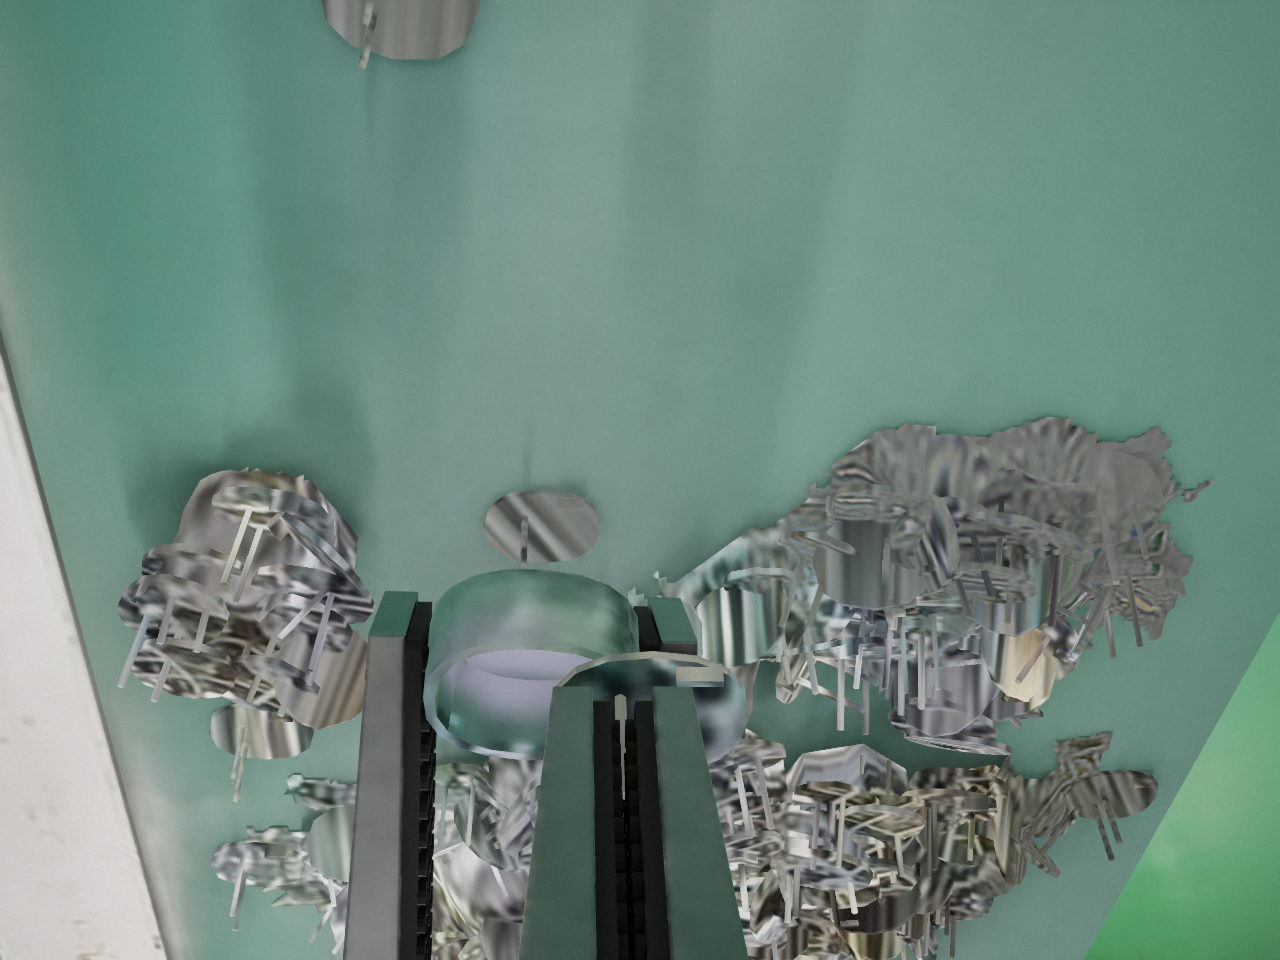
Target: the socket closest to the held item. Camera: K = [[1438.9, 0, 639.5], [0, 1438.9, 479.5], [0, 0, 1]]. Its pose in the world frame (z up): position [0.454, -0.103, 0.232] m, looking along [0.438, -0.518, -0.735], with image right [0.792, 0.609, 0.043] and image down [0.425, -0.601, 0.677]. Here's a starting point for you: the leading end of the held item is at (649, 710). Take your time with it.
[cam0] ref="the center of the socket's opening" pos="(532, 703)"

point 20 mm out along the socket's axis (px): (530, 843)
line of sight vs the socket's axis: 51°
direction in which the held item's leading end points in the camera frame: [-0.03, -0.61, 0.79]
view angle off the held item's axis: 47°
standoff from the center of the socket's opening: 3.5 mm
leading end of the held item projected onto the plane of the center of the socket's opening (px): (647, 687)
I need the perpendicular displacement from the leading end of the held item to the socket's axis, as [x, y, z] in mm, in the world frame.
[-9.9, -10.6, 0.0]
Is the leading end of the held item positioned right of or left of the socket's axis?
right
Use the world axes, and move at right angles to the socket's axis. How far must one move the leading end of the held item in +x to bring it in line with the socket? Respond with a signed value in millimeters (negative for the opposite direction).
-9.9
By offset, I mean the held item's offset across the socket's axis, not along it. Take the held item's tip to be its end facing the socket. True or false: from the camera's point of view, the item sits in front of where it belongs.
True
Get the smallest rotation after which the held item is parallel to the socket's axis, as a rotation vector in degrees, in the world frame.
[4, 4, 0]
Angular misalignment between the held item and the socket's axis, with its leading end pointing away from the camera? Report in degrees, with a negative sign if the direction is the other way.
5
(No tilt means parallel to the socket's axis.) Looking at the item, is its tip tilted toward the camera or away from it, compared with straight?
away
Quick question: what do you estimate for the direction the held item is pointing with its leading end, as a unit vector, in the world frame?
[0.07, -0.06, -1.00]
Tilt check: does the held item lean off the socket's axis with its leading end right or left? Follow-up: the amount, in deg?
right, 1°
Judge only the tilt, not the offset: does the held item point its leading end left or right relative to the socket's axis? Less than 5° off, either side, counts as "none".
none
